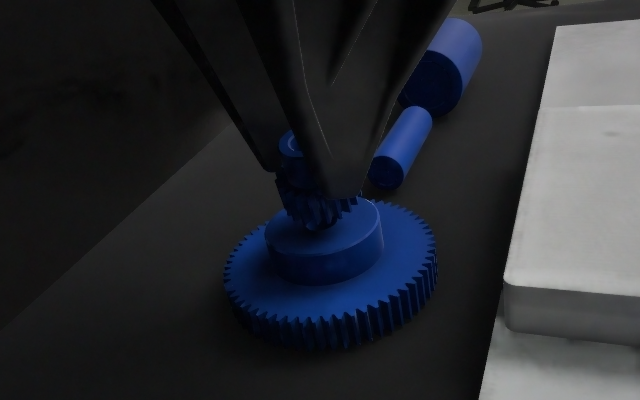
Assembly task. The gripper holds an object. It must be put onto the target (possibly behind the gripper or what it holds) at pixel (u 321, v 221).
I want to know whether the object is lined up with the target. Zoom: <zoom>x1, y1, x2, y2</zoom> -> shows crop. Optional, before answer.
<zoom>230, 140, 440, 350</zoom>
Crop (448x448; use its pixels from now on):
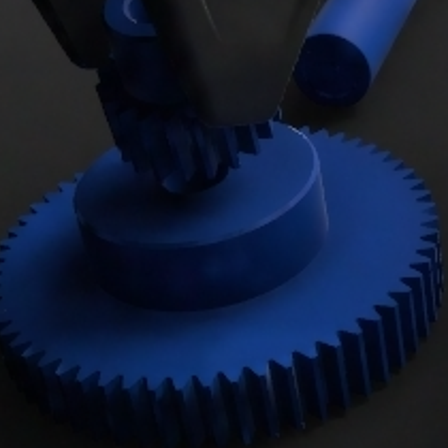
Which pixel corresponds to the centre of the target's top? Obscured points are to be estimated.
x=194, y=174
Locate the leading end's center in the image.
x=198, y=122
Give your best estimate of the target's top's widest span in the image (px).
249 px
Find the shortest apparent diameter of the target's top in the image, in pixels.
124 px
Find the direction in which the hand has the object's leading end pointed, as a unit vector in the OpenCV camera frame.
[0.22, 0.74, 0.64]
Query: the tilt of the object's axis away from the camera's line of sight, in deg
51 degrees
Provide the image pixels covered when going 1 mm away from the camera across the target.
3.7
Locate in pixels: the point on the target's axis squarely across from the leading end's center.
x=184, y=126
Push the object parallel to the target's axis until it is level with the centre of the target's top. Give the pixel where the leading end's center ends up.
x=207, y=170
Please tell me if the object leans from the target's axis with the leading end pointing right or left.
right
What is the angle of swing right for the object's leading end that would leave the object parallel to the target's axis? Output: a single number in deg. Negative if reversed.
-4
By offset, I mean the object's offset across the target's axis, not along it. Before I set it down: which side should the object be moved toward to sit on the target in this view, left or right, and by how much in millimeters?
Left, 1.9 millimeters
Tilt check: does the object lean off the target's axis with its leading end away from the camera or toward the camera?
away
